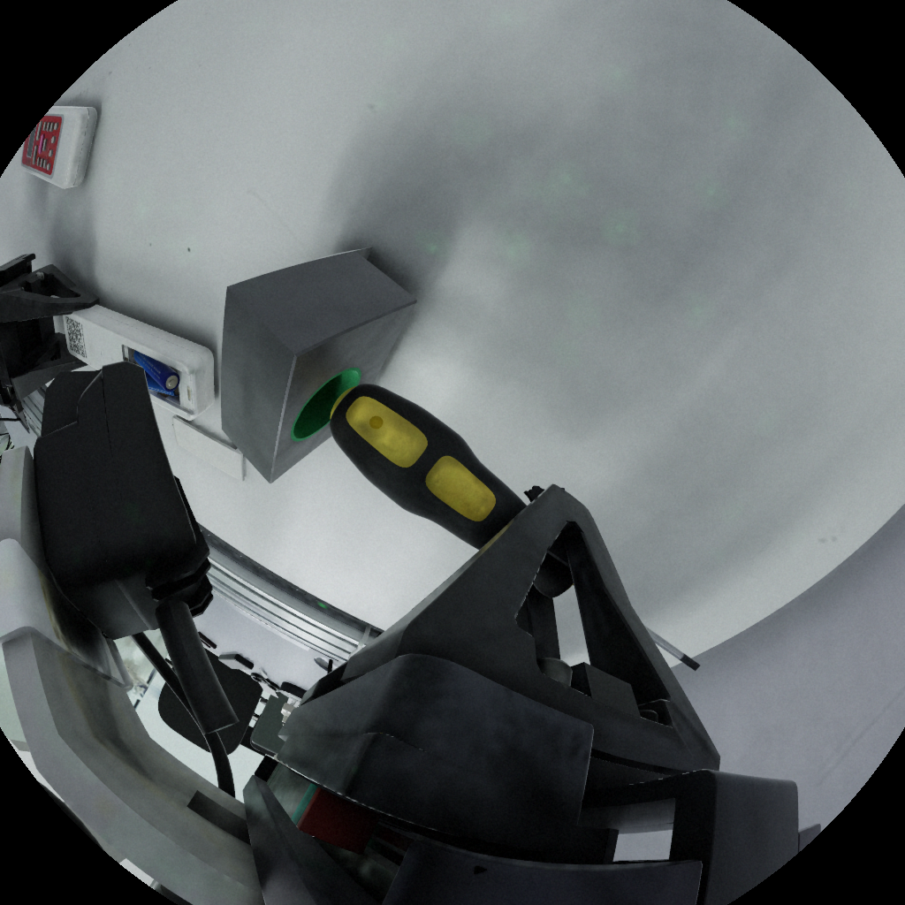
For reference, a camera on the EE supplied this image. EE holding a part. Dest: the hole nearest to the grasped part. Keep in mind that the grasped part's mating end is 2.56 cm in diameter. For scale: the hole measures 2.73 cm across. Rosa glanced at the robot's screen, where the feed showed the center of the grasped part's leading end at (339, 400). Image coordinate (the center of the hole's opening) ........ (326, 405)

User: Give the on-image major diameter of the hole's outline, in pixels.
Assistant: 89

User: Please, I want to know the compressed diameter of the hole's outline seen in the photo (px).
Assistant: 29

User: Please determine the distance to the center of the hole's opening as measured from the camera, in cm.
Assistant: 11.4 cm

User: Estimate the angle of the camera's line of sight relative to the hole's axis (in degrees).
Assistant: 71

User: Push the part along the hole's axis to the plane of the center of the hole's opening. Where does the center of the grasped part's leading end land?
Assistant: (331, 392)

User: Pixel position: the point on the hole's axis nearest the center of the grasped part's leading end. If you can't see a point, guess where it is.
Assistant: (334, 413)

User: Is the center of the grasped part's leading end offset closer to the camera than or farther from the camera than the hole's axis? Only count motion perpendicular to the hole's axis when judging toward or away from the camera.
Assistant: Closer

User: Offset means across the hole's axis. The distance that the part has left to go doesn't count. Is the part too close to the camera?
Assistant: Yes.

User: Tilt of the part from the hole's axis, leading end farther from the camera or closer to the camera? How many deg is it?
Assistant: 1° farther

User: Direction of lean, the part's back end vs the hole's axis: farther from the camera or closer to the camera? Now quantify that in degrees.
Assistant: 1° closer

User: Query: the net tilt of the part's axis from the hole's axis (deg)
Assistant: 5
